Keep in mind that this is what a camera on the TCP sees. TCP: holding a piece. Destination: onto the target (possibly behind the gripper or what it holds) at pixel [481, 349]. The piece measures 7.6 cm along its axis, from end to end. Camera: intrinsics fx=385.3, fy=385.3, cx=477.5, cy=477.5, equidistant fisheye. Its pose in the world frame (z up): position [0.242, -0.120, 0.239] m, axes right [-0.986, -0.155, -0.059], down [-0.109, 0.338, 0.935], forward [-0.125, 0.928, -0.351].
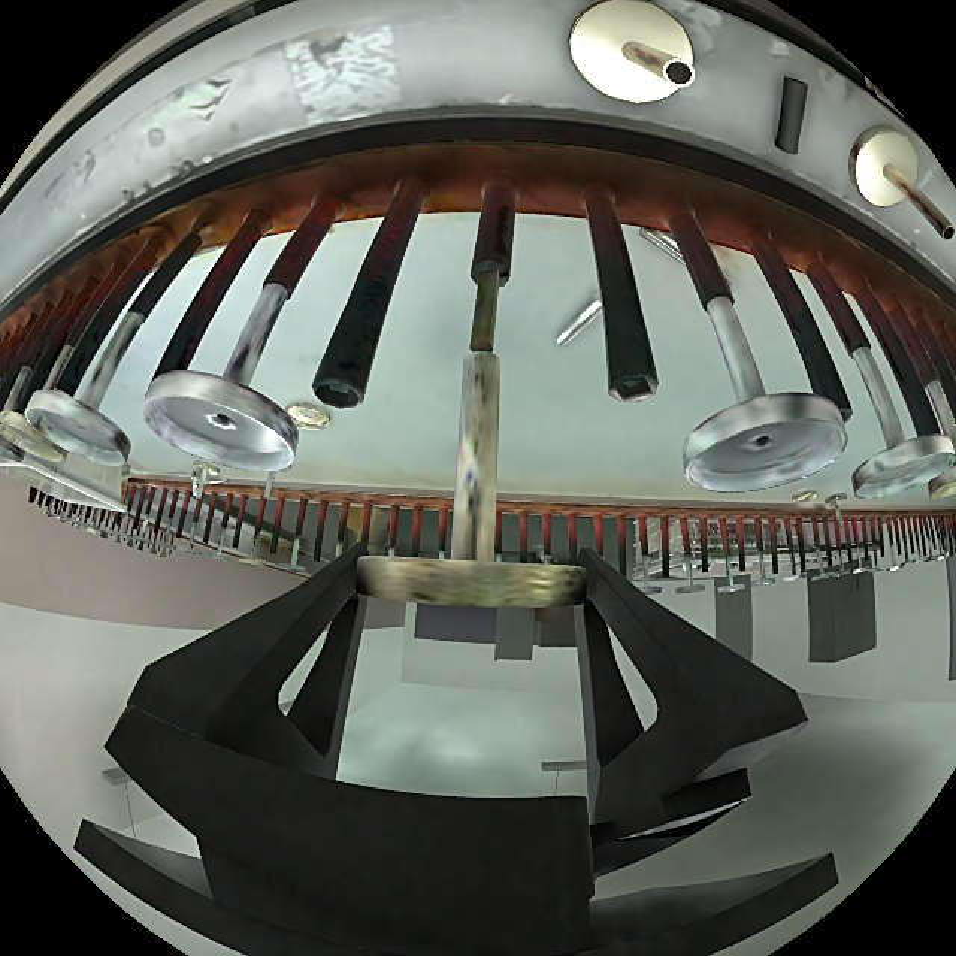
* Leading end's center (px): (482, 360)
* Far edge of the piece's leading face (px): (481, 370)
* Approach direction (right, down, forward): [0.06, -0.93, 0.35]
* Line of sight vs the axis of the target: 50°
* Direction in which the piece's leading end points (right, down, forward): [0.05, -0.97, 0.25]
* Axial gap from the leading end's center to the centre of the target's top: 0.0037 m
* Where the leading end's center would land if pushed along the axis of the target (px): (482, 352)
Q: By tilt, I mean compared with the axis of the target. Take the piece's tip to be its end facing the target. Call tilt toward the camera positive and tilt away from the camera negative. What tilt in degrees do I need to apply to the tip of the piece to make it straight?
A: -6°
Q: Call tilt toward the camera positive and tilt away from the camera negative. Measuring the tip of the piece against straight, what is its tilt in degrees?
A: +6°
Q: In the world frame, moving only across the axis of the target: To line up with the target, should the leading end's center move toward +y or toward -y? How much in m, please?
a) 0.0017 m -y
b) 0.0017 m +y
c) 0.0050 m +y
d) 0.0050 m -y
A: a
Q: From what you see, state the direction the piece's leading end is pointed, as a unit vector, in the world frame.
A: [0.03, -0.10, -0.99]
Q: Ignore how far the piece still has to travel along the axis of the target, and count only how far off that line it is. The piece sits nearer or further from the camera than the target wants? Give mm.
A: Further, 1.8 mm.
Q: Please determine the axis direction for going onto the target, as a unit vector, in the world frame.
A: [0.00, 0.00, -1.00]
